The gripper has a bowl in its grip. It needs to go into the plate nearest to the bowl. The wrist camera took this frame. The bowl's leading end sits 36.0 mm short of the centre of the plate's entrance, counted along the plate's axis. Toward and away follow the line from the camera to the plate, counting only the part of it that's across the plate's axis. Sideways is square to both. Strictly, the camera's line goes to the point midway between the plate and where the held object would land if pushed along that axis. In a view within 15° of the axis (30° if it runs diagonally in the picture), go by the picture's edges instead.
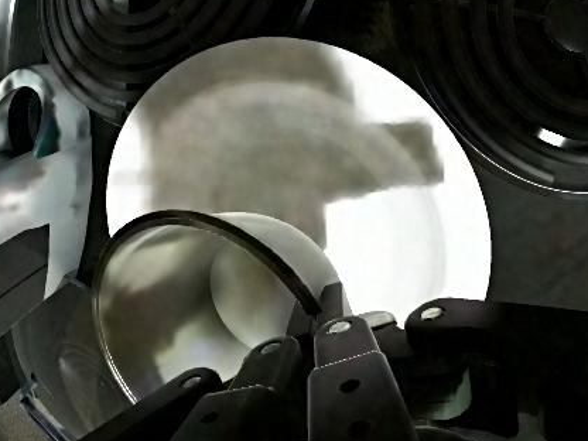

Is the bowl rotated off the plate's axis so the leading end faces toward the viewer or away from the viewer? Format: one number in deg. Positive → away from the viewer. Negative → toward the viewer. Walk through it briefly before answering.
Leading end at (269, 296)
50 mm back along its center line: (209, 351)
If it were straight, that would be at (216, 366)
The difference has a component of 6.0 px toward the viewer
At about 1.73 px/mm, that's 6.0 / 1.73 = 3.5 mm
Its tail end leans asin(3.5 / 50) = 4° that way, so its leading end points away from the viewer
=> 4
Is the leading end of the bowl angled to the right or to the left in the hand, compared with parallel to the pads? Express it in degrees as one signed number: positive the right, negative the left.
17
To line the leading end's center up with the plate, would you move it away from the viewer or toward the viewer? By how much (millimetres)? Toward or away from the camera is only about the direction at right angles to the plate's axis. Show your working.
Leading end at (269, 296), plate at (261, 261)
Gap along the axis ≈ 36.0 mm
Pushed straight in, it lands at (295, 262)
Its miss has a component of 21.5 px toward the viewer
Scale that way ≈ 1.53 px/mm
Offset = 21.5 / 1.53 = 14.1 mm
=> Away, 14.1 mm
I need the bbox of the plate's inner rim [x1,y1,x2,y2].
[121, 73, 451, 395]
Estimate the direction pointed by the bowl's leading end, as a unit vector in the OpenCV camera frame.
[0.41, -0.41, 0.82]
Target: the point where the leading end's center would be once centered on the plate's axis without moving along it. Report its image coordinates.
(231, 293)
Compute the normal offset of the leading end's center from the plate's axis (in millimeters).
20.2 mm
